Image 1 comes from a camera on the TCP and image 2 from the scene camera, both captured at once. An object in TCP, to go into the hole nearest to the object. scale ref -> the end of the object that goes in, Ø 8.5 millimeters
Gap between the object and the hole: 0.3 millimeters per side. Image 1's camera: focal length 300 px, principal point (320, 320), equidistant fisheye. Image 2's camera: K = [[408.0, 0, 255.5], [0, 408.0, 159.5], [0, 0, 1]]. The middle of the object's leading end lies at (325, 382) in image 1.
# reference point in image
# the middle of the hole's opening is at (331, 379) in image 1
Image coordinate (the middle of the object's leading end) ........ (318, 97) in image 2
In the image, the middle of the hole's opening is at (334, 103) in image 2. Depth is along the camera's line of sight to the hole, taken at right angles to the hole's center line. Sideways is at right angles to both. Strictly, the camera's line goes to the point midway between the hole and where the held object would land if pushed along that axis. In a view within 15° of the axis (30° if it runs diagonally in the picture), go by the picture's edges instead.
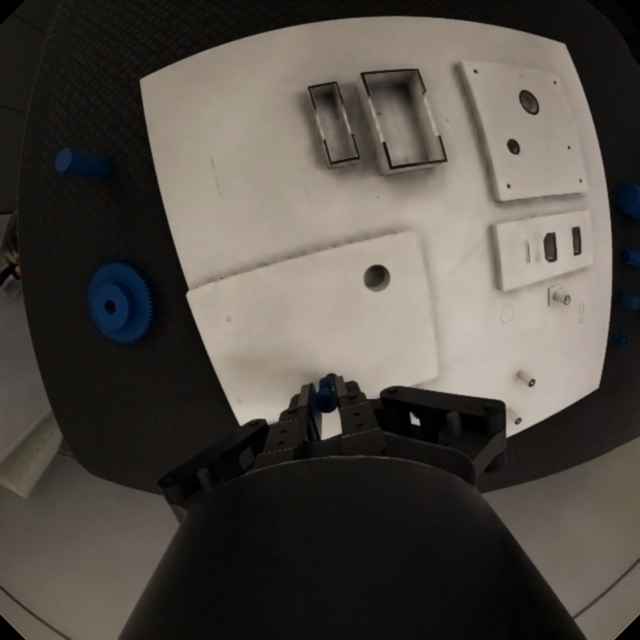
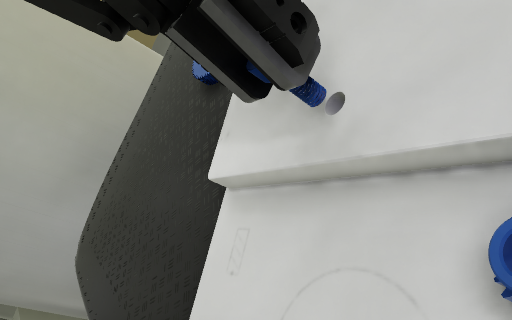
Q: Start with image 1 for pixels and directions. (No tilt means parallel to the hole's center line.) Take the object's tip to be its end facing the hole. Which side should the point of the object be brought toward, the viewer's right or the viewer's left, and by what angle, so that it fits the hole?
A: The viewer's left, 2°

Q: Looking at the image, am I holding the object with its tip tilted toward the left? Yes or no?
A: No

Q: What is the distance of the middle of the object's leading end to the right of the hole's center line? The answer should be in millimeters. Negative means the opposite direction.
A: -4.2

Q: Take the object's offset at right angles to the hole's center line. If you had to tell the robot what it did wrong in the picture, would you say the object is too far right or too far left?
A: I'd say it's too far left.

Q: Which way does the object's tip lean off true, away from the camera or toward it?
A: Away

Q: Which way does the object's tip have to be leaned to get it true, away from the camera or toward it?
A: Toward

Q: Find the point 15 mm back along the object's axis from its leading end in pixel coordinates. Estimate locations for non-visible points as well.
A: (326, 393)

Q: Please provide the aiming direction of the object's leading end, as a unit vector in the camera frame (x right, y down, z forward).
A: [-0.01, -0.26, 0.96]

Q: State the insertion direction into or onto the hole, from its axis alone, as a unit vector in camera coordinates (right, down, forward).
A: [-0.05, -0.30, 0.95]

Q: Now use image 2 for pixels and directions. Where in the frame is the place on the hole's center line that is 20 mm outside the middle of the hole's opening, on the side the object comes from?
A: (294, 75)

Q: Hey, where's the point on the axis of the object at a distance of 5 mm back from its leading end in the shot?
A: (308, 90)

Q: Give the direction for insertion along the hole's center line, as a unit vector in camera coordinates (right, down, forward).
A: [0.75, 0.38, 0.53]

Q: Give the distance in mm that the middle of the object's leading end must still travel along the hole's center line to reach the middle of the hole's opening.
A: 4.3 mm

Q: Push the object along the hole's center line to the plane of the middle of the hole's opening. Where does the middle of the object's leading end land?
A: (326, 103)

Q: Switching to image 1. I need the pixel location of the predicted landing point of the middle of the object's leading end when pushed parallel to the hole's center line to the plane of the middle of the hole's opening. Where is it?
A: (325, 379)
